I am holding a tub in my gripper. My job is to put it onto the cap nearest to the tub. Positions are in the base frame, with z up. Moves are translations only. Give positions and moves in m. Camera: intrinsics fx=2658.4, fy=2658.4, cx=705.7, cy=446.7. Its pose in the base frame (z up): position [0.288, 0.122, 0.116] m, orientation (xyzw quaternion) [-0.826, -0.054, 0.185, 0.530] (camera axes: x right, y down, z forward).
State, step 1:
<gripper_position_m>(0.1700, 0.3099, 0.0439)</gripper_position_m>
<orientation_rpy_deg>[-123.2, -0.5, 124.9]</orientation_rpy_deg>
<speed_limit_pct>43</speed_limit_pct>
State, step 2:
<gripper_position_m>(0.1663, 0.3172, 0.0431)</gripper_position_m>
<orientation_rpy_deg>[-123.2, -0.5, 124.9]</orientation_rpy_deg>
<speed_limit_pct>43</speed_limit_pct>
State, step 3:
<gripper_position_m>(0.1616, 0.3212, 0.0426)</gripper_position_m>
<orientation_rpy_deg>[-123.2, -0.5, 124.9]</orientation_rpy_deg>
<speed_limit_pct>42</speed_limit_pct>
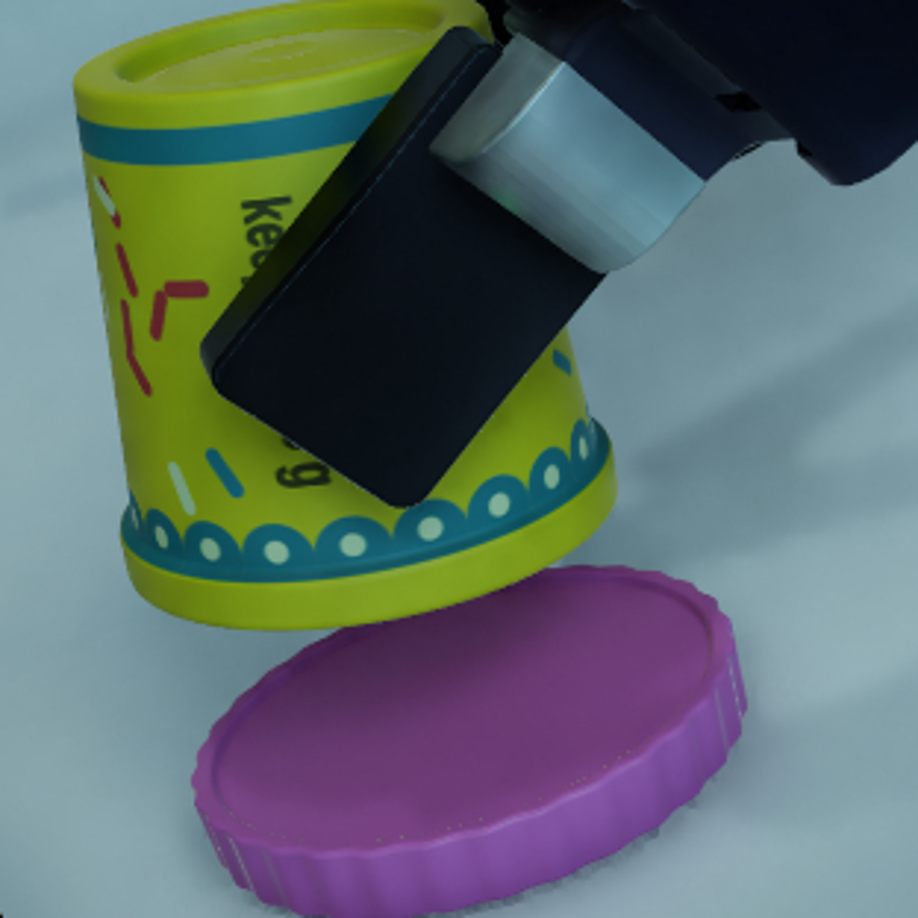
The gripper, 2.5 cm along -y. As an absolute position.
(0.1616, 0.2962, 0.0426)

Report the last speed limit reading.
42%

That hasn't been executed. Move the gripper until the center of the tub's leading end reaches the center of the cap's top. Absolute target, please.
(0.1682, 0.3151, 0.0259)

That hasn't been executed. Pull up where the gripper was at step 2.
(0.1663, 0.3172, 0.0431)

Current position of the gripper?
(0.1616, 0.3212, 0.0426)
